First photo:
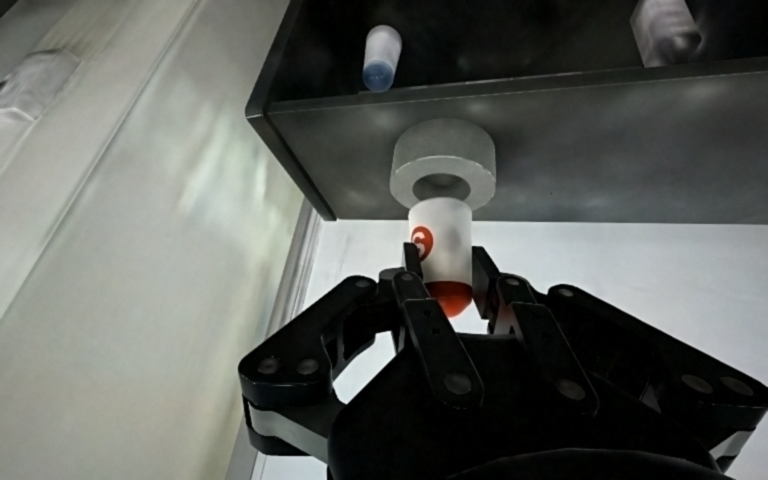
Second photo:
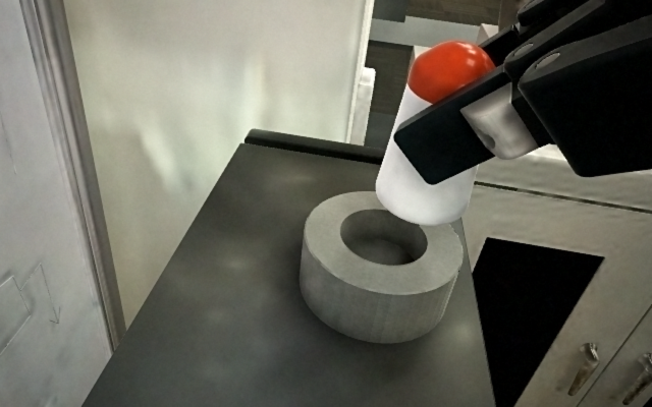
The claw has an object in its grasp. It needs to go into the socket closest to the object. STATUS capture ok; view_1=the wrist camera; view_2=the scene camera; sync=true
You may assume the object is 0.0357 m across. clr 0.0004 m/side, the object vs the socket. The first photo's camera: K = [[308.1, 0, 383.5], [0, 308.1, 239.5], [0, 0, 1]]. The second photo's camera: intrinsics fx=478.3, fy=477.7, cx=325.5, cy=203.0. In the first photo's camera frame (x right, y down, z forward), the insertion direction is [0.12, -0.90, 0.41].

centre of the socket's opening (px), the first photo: [440, 190]
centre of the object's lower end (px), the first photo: [439, 212]
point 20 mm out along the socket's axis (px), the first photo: [439, 218]
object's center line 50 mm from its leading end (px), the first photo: [443, 297]
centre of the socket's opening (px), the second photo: [383, 235]
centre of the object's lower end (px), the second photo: [420, 196]
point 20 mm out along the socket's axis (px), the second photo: [392, 195]
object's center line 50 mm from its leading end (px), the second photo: [455, 76]
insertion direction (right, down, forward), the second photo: [-0.10, 0.81, 0.57]
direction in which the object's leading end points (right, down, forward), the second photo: [-0.09, 0.76, 0.65]
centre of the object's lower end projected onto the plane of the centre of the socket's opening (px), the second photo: [408, 240]
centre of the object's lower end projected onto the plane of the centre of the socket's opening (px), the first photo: [441, 181]

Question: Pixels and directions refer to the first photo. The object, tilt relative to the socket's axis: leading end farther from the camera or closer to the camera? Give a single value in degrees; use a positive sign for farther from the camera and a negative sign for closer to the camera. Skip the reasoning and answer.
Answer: 0

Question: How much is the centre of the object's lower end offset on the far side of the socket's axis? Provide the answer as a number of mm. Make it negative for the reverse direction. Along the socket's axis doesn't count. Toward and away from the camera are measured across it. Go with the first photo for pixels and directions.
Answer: -10.5

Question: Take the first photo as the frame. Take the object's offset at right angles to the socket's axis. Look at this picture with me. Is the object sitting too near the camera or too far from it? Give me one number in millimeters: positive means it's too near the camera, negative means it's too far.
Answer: +10.5 mm

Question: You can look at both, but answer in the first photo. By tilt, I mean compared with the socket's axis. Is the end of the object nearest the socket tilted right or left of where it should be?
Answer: left

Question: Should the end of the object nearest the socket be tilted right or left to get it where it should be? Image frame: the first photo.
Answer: right
